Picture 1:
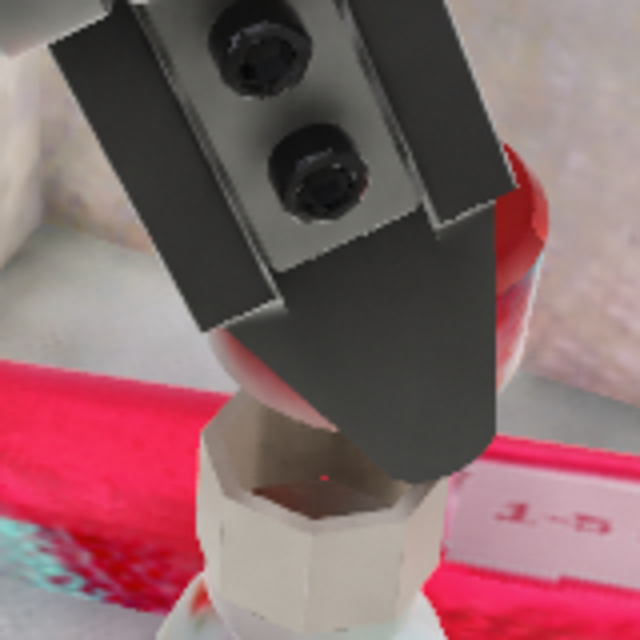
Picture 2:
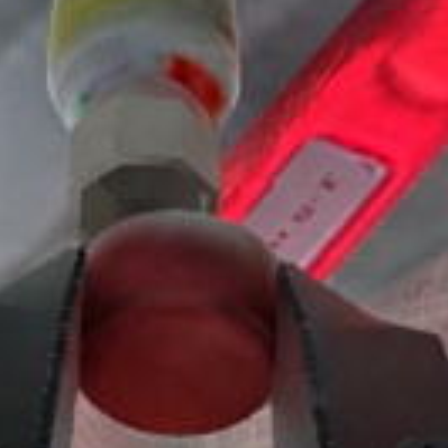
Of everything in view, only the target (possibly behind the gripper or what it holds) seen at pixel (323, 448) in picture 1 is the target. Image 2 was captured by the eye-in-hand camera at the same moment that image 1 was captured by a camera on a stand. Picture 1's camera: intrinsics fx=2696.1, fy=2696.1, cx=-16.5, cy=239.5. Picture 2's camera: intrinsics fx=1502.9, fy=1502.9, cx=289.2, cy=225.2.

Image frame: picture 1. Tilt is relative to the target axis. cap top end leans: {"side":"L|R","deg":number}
{"side":"R","deg":2}

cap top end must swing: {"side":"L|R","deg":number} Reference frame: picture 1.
{"side":"L","deg":2}

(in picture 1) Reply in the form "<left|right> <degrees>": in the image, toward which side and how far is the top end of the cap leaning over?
right 2

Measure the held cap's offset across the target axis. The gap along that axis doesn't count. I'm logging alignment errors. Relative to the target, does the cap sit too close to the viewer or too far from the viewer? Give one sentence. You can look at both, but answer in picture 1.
It sits too far from the viewer.

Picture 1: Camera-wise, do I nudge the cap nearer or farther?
nearer

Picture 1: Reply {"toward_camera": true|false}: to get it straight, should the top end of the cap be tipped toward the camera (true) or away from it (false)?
{"toward_camera": false}

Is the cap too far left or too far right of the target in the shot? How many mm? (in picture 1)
Right, 2 mm
